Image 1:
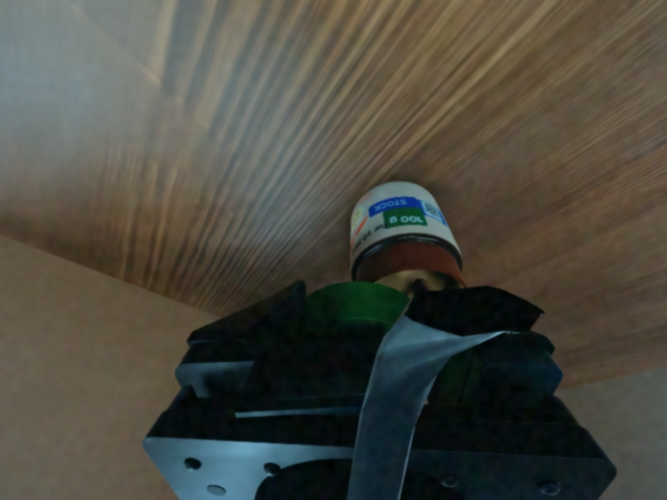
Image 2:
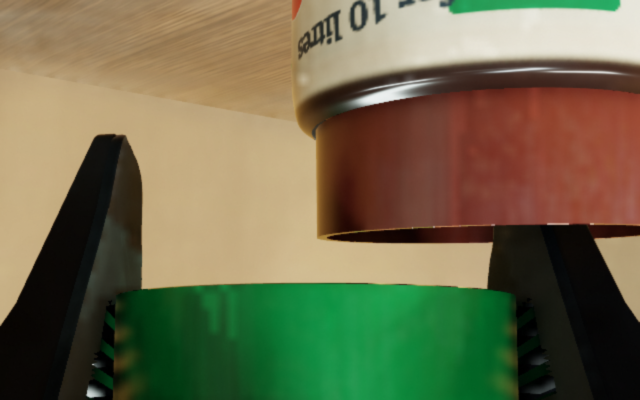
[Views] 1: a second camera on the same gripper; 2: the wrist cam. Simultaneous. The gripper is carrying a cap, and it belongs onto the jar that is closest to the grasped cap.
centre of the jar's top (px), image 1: (410, 303)
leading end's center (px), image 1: (357, 324)
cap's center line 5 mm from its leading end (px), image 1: (357, 332)
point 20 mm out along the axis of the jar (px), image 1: (418, 337)
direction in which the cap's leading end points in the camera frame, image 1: [0.07, -0.62, 0.78]
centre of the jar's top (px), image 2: (489, 235)
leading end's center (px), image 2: (316, 298)
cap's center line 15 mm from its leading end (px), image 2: (316, 387)
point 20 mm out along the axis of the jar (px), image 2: (494, 355)
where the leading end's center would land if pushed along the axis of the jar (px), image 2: (315, 238)
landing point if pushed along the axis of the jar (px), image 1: (357, 308)
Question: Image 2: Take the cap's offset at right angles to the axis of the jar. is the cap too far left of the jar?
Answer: yes
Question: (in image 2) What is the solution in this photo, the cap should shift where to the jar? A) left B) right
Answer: B
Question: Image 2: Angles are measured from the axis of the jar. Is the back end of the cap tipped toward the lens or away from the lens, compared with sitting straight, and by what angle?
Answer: Toward the lens, 5°
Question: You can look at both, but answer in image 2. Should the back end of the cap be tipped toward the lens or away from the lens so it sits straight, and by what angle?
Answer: Away from the lens, 5°
